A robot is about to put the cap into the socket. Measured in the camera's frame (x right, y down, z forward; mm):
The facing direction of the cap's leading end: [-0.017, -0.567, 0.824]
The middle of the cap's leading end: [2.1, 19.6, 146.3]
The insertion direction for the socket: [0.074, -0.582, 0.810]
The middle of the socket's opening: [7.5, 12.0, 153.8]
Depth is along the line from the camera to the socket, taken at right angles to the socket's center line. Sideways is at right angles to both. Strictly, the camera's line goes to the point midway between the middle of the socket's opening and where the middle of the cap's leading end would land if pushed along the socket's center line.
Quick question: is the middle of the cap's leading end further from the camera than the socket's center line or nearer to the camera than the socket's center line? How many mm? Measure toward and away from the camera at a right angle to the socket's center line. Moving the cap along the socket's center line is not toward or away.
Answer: Further, 1.9 mm
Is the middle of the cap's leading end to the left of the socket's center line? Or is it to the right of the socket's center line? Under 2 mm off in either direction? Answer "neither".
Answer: Left
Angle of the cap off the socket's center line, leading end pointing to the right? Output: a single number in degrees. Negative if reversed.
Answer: -5
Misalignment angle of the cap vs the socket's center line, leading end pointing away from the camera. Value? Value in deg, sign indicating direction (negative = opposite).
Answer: 1
